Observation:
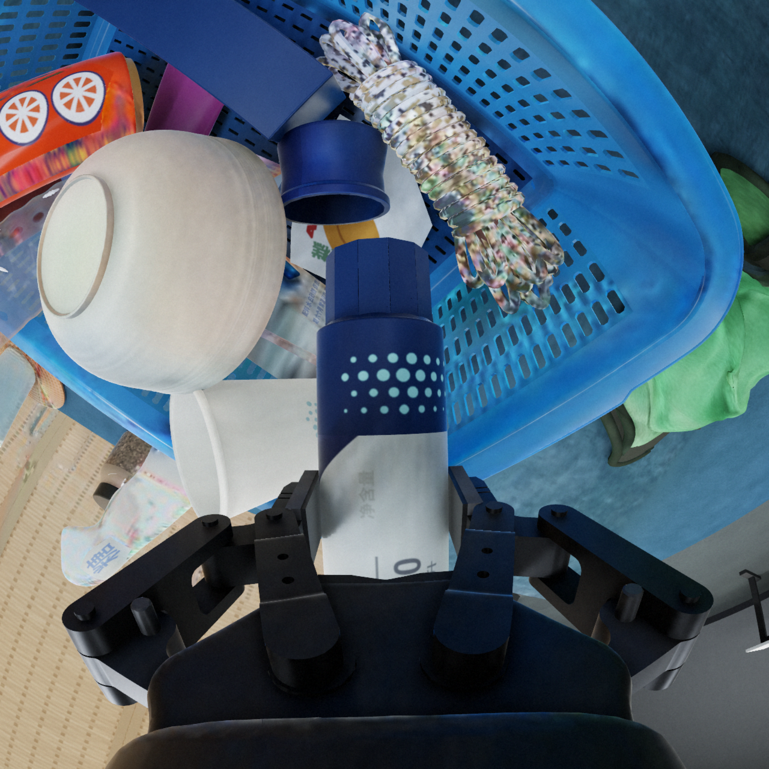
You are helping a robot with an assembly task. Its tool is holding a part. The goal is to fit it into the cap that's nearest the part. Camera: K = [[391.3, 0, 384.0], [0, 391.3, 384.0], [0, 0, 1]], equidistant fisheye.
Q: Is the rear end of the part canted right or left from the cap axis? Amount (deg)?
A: Left, 1°
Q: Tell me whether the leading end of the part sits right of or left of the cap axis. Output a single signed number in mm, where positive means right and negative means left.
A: +18.0
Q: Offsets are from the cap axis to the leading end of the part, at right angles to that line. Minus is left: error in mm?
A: 18.0 mm
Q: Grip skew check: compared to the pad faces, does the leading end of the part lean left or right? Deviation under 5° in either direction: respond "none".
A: none
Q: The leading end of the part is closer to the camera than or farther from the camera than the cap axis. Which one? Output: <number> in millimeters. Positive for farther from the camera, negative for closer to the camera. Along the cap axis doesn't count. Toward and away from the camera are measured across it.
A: -2.4
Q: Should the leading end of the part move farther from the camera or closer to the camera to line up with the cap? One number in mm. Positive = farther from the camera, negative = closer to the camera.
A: +2.4
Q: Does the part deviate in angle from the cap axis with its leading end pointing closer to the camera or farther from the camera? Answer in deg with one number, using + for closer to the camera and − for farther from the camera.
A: -14
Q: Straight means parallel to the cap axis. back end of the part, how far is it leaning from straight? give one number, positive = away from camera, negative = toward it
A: -14°
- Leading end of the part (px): (377, 259)
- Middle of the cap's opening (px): (332, 211)
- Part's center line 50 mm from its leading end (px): (380, 382)
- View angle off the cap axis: 73°
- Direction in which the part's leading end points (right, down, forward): [-0.03, -1.00, 0.09]
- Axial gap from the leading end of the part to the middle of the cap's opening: 22.2 mm
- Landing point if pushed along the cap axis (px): (376, 207)
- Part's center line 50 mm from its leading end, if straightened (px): (381, 381)
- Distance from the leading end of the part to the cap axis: 18.2 mm
